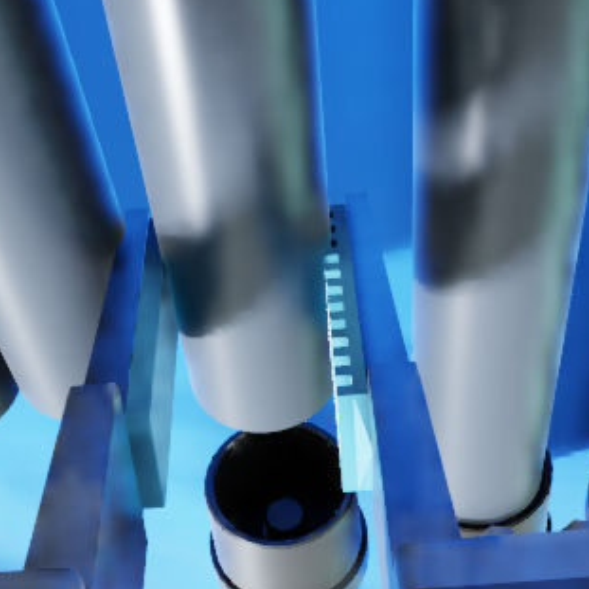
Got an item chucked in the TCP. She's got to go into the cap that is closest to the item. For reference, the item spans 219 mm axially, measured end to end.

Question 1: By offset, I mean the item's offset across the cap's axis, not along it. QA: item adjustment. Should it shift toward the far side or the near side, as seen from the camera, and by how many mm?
Far side, 2 mm
